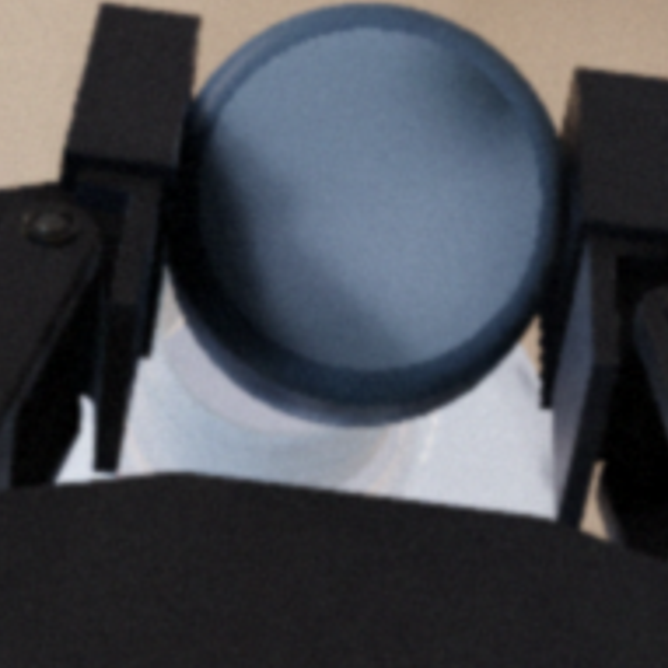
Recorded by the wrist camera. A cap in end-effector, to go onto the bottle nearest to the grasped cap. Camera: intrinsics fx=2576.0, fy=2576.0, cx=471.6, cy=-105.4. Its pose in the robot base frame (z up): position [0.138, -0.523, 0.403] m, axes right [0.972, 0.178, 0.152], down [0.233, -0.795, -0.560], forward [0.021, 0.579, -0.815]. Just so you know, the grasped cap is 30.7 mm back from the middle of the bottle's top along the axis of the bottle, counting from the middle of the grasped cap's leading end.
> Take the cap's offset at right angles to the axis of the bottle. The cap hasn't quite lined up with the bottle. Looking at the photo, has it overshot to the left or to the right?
It has overshot to the right.
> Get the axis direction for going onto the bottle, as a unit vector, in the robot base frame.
[0.00, 0.00, -1.00]
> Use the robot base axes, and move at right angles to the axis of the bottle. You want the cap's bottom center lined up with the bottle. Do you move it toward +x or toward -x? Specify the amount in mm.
-x, 4.5 mm
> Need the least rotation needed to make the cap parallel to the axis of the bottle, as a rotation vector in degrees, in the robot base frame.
[-19, 0, 0]
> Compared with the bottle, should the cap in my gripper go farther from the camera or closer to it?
It should go farther from the camera.
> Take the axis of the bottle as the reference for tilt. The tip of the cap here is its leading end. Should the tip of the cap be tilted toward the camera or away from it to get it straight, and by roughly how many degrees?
Toward the camera, 18.5°
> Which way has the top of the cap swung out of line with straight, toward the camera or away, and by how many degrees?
Toward the camera, 18.5°
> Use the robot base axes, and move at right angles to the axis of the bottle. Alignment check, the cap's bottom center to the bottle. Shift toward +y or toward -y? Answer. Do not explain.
+y
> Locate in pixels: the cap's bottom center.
(358, 232)
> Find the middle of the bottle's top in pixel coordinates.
(284, 316)
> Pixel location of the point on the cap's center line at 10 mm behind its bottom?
(364, 213)
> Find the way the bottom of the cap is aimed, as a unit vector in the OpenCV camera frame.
[-0.09, 0.28, 0.96]
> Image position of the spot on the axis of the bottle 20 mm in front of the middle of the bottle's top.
(306, 215)
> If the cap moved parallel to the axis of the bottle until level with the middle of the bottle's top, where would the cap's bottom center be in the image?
(318, 388)
